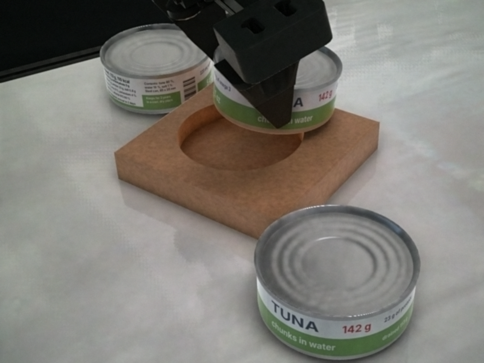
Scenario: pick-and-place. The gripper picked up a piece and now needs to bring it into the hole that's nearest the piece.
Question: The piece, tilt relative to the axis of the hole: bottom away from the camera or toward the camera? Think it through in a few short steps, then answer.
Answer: If it were straight, the piece would be seen about 58° from end-on
It's seen about 62° from end-on
Its back end leans 62 - 58 = 4° away from the camera, so its bottom points toward the camera
Answer: Toward
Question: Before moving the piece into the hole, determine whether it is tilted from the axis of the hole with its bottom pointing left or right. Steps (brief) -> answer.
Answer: Bottom at (273, 105)
10 mm back along its center line: (274, 92)
If it were straight, that would be at (273, 93)
The difference has a component of 1.6 px right
At about 1.47 px/mm, that's 1.6 / 1.47 = 1.1 mm
Its back end leans asin(1.1 / 10) = 6° that way, so its bottom points left
Answer: Left
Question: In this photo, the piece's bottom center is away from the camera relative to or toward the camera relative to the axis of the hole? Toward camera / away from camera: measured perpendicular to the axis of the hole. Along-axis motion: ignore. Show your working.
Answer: Bottom at (273, 105), hole at (240, 133)
Gap along the axis ≈ 6.8 mm
Pushed straight in, it lands at (273, 114)
Its miss has a component of 17.6 px away from the camera
Scale that way ≈ 0.8 px/mm
Offset = 17.6 / 0.8 = 22.0 mm
Answer: Away
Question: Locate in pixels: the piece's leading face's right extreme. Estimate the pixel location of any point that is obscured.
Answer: (331, 109)
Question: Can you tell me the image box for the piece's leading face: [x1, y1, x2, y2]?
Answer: [215, 79, 331, 135]
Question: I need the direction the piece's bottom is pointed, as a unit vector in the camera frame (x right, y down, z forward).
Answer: [-0.07, 0.83, 0.56]
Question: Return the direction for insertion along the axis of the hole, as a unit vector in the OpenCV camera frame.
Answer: [0.04, 0.80, 0.60]
